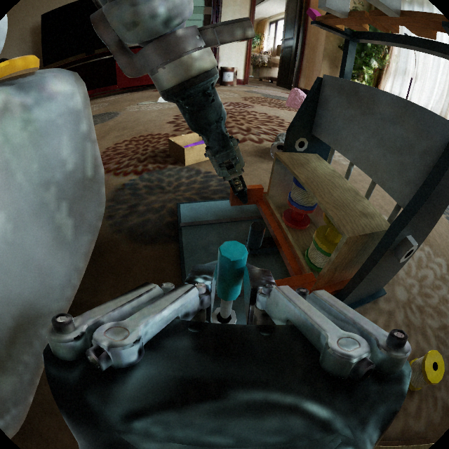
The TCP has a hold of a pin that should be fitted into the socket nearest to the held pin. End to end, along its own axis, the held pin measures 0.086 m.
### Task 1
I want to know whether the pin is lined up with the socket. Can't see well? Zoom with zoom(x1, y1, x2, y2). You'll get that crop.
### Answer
zoom(180, 260, 280, 360)
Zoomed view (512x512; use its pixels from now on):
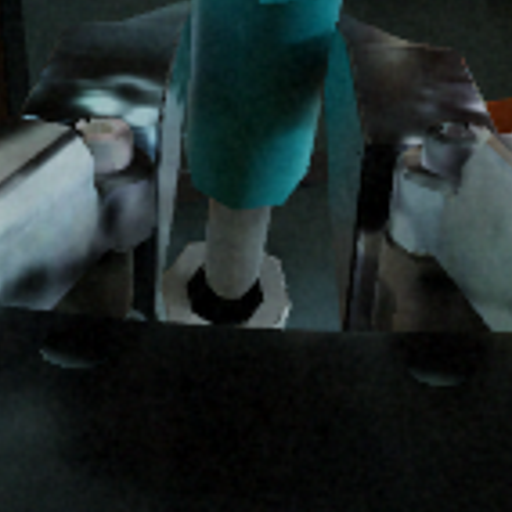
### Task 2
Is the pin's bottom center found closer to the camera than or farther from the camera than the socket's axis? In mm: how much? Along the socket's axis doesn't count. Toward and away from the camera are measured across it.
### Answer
0 mm
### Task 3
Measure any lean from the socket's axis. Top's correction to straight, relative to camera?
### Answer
5° toward the camera.
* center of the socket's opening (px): (224, 292)
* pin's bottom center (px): (229, 286)
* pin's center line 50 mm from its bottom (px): (250, 124)
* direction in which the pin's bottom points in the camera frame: [-0.06, 0.79, 0.61]
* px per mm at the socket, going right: 5.6
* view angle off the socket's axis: 22 deg
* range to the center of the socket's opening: 19.8 cm
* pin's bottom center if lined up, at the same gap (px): (225, 288)
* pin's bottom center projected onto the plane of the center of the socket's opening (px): (228, 290)
